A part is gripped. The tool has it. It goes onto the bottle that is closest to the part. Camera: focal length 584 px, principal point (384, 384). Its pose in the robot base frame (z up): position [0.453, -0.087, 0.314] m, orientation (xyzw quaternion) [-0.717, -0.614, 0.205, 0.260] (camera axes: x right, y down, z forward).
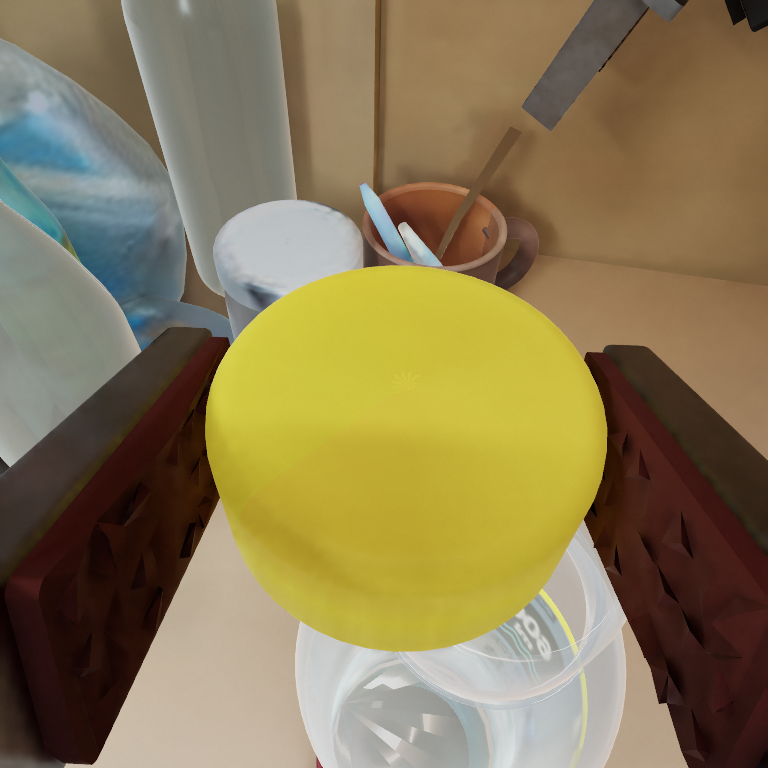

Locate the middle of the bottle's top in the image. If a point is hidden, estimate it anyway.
(506, 536)
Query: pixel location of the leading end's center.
(399, 475)
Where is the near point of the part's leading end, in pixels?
(339, 643)
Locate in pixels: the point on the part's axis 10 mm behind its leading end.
(403, 427)
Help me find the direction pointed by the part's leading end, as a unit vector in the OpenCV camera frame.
[-0.02, 0.63, 0.78]
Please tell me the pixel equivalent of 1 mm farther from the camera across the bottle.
6.4
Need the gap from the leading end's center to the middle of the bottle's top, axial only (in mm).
17.1
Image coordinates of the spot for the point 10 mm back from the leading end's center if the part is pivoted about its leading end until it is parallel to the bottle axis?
(404, 428)
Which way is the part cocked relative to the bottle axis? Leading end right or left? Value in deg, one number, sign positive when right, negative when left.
0.2
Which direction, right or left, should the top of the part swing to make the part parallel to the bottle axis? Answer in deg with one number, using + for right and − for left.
0.2
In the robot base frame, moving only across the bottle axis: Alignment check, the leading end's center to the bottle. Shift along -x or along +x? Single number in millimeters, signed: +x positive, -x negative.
2.6
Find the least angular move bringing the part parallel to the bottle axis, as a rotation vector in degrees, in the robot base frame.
[0, 1, 0]
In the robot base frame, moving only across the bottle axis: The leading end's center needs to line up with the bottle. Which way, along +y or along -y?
+y
